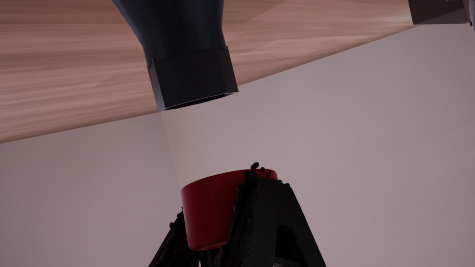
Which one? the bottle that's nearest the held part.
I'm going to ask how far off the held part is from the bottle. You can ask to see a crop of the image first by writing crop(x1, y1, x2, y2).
crop(100, 50, 290, 240)
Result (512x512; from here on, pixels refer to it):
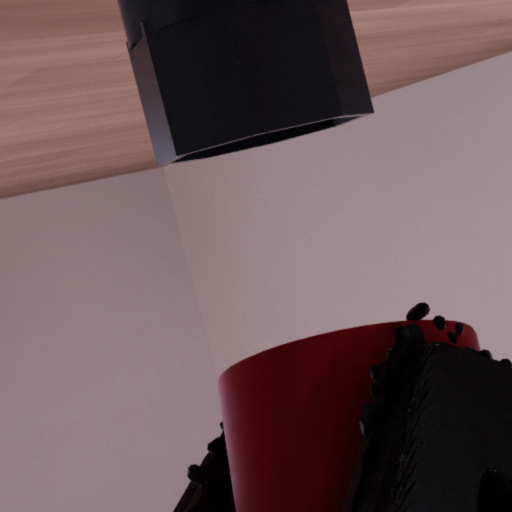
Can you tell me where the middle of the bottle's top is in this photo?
[266, 139]
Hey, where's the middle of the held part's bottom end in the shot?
[347, 357]
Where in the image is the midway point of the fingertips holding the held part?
[365, 383]
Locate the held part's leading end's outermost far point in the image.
[349, 381]
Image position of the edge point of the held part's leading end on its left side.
[218, 383]
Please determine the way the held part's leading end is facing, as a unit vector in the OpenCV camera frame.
[-0.19, -0.93, 0.32]
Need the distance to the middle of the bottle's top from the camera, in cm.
12.0 cm
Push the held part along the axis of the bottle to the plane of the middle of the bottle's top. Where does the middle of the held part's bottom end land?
[291, 133]
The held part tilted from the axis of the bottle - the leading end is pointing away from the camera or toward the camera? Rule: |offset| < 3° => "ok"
away
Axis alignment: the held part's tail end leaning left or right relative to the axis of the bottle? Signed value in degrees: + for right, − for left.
-3
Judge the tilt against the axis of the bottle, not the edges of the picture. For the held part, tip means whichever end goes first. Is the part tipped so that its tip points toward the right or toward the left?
Its tip points toward the right.
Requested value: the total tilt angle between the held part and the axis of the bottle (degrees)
22
